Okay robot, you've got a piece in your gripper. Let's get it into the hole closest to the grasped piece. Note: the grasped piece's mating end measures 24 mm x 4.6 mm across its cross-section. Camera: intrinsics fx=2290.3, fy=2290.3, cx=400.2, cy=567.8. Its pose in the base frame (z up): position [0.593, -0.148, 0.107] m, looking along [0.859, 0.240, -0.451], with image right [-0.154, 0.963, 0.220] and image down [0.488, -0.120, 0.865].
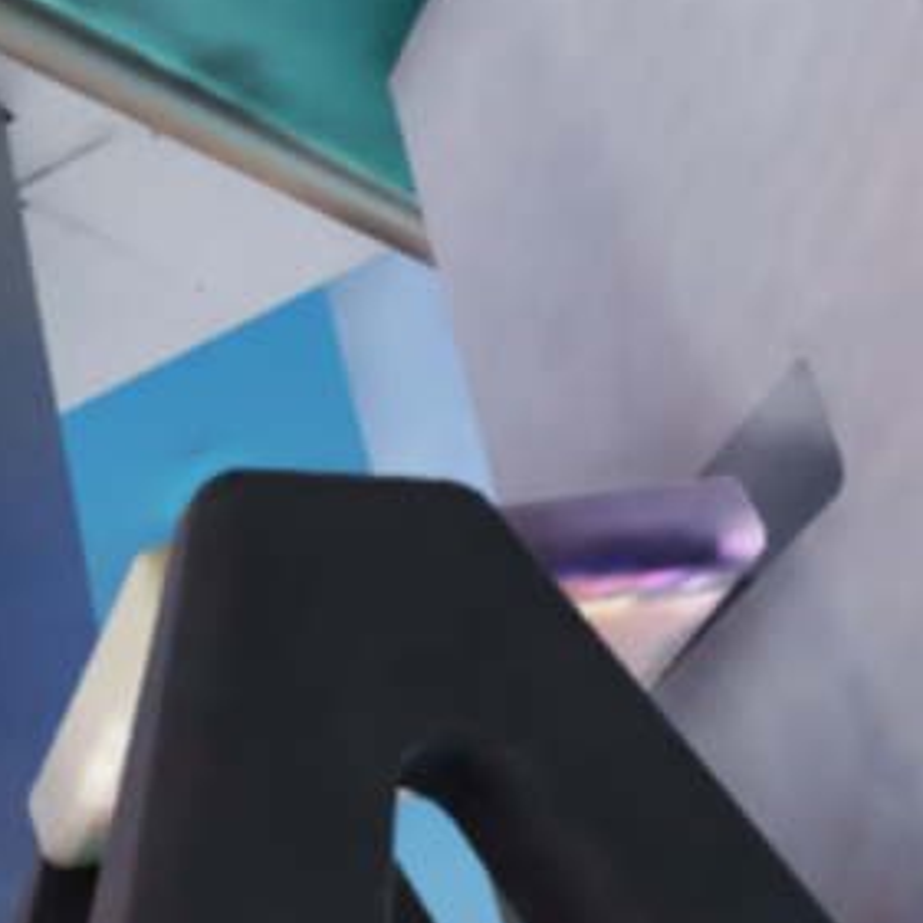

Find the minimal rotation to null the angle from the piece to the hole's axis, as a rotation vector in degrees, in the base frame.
[7, -1, 3]
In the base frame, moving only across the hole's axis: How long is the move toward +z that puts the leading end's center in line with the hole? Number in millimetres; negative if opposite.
-4.0
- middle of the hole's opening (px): (713, 541)
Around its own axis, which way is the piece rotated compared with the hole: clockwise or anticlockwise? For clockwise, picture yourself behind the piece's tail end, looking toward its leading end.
anticlockwise
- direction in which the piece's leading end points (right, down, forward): [0.87, -0.12, 0.47]
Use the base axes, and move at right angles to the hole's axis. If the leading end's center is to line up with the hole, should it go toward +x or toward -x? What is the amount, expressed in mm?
-x, 2.2 mm
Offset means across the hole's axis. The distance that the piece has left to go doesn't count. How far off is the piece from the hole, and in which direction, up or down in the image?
4.6 mm down
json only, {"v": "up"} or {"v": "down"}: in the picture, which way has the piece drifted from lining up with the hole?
{"v": "down"}
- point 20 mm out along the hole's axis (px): (374, 557)
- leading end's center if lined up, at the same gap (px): (656, 544)
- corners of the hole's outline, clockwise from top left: (805, 347), (850, 481), (633, 708), (601, 590)
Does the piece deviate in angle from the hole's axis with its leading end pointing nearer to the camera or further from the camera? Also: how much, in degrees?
further, 6 degrees
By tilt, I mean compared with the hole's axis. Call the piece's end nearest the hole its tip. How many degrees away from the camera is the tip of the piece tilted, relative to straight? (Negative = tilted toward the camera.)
6°
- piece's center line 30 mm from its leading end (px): (151, 712)
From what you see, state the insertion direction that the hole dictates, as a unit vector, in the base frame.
[0.15, 0.99, 0.00]
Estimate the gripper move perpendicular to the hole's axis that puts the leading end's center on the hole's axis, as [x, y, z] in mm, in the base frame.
[-2.2, 0.3, -4.0]
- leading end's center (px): (660, 628)
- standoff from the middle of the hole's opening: 3.5 mm
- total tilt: 8 degrees
